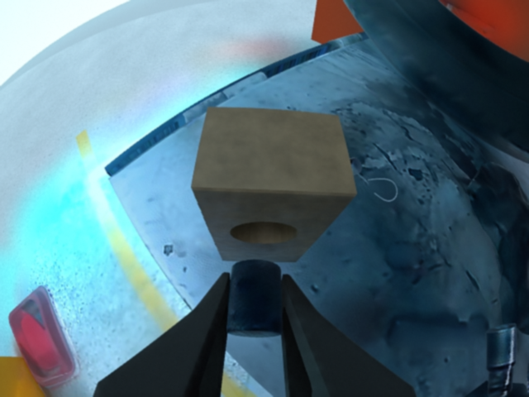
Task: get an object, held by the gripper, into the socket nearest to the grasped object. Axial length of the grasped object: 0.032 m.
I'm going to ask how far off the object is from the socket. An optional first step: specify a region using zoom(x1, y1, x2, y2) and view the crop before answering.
zoom(180, 180, 360, 360)
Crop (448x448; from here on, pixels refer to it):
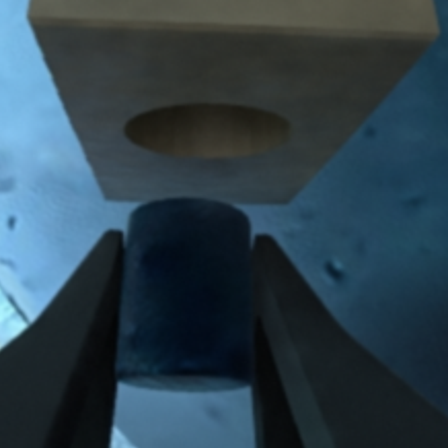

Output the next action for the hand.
Swing the object's tail end 13 degrees further from the camera, pivoting on its leading end. Move the object 3 mm to the right and 20 mm nearer to the camera. Then guide it straight in.
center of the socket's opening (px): [208, 134]
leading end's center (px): [189, 222]
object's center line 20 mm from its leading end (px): [186, 322]
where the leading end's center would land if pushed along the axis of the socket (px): [189, 165]
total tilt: 13 degrees
